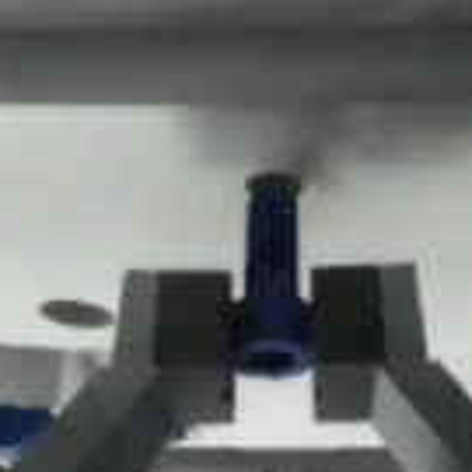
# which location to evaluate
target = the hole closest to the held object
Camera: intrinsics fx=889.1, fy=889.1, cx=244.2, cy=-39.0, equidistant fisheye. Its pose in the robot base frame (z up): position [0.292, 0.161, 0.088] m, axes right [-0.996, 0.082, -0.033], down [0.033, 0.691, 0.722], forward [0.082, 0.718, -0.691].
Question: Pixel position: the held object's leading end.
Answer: [272, 203]

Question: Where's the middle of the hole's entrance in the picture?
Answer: [274, 187]

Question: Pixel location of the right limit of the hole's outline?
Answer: [303, 187]

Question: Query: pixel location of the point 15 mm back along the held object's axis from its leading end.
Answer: [271, 284]

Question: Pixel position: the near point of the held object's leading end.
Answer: [272, 187]

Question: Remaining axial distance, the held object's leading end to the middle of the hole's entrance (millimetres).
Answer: 1.5 mm

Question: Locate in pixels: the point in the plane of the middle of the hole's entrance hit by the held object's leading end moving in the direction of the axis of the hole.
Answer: [272, 194]

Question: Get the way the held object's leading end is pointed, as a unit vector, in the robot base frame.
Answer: [0.02, 0.16, -0.99]

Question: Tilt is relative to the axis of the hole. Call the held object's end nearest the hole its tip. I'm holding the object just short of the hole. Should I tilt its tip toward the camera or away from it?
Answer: Toward the camera.

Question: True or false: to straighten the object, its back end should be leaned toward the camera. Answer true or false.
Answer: false

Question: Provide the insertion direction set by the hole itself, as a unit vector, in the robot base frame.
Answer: [0.00, 0.00, -1.00]

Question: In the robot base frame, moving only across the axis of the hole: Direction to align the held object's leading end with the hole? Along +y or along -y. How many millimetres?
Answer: 2.5 mm -y

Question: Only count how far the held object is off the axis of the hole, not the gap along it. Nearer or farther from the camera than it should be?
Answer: farther

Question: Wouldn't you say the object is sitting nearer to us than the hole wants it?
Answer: No
